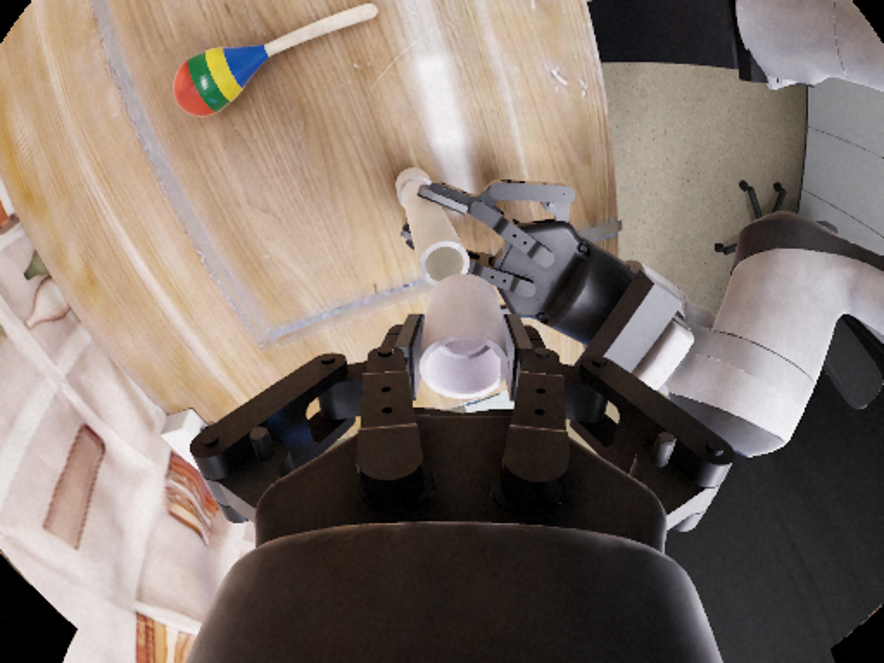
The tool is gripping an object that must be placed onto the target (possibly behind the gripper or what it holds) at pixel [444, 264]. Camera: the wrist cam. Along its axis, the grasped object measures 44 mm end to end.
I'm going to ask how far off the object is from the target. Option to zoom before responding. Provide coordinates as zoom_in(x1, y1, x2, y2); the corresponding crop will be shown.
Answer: zoom_in(370, 190, 580, 400)
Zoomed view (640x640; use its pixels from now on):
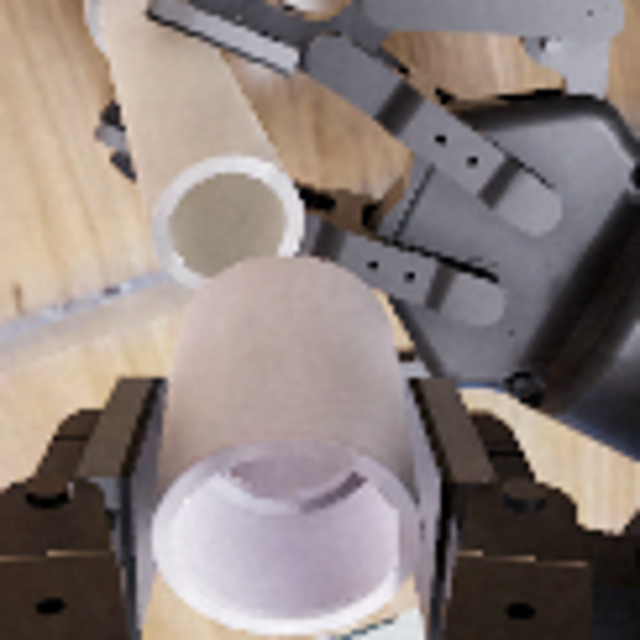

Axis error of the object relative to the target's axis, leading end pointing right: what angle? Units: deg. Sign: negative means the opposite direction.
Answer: +11

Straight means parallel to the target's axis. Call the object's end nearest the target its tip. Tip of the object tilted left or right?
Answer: Right

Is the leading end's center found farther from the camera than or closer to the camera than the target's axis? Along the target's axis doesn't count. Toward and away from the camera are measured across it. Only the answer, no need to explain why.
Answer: Farther

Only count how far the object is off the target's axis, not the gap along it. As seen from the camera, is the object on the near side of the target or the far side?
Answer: far

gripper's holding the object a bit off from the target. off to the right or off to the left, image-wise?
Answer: to the right

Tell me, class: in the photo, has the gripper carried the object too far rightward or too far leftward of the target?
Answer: It has carried it too far rightward.
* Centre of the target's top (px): (228, 227)
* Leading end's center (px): (284, 348)
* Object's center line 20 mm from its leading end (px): (285, 428)
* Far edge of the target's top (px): (252, 290)
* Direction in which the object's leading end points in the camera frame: [0.04, -0.61, 0.79]
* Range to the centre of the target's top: 19.2 cm
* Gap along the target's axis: 29.3 mm
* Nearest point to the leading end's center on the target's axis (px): (260, 313)
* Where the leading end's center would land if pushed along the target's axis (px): (250, 260)
